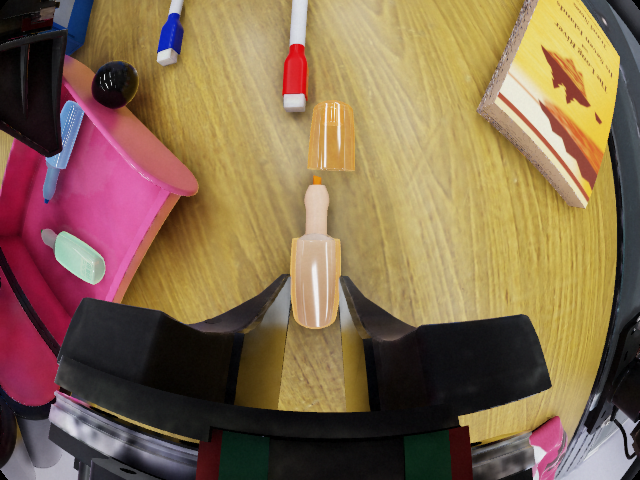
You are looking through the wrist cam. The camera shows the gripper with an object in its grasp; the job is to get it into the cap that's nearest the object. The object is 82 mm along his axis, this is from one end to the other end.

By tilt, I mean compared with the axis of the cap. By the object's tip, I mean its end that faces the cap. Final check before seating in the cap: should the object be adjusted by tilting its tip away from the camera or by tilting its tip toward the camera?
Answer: It should be adjusted by tilting its tip 5° toward the camera.

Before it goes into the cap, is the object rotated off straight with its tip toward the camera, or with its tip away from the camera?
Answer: It's rotated with its tip away from the camera.

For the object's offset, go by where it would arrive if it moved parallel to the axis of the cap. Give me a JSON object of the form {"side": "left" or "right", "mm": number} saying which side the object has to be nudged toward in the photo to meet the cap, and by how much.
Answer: {"side": "right", "mm": 7}

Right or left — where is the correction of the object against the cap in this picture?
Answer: Right
